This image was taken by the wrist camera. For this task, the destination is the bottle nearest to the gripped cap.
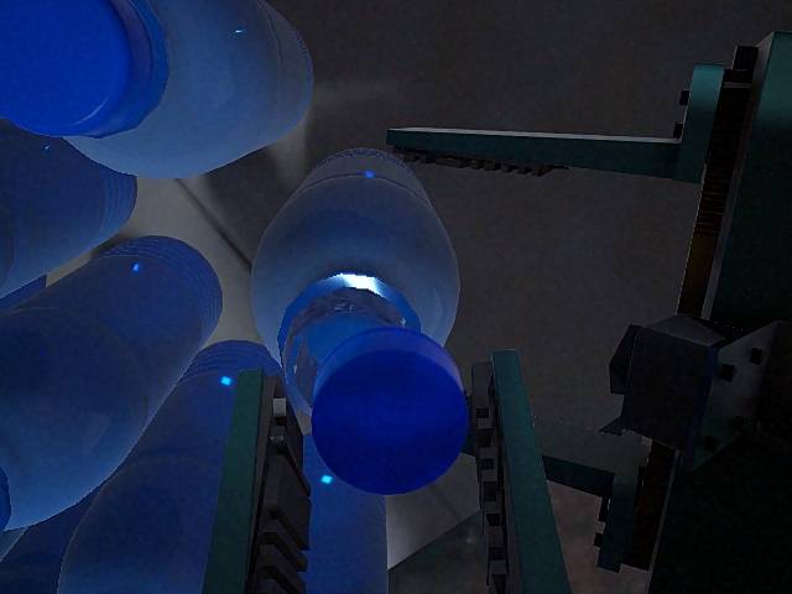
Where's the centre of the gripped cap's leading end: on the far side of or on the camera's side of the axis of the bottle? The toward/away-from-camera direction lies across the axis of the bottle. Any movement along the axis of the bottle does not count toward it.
Far side
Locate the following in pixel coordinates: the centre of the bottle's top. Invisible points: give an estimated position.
(348, 371)
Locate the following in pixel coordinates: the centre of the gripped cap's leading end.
(388, 396)
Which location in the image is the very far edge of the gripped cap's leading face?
(385, 463)
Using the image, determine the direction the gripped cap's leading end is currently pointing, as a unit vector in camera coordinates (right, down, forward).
[-0.04, -0.28, 0.96]
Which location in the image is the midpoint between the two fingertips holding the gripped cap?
(384, 398)
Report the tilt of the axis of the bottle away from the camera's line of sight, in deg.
22°
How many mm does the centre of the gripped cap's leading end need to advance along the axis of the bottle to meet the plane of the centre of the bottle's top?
1.0 mm
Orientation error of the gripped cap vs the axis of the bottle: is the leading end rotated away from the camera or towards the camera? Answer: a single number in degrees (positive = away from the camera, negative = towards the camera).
0
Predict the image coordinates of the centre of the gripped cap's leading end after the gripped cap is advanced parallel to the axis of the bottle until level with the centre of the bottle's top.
(387, 394)
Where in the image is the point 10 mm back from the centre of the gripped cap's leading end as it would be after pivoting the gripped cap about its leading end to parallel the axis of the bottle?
(388, 419)
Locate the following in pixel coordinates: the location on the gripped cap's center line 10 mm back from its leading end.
(389, 419)
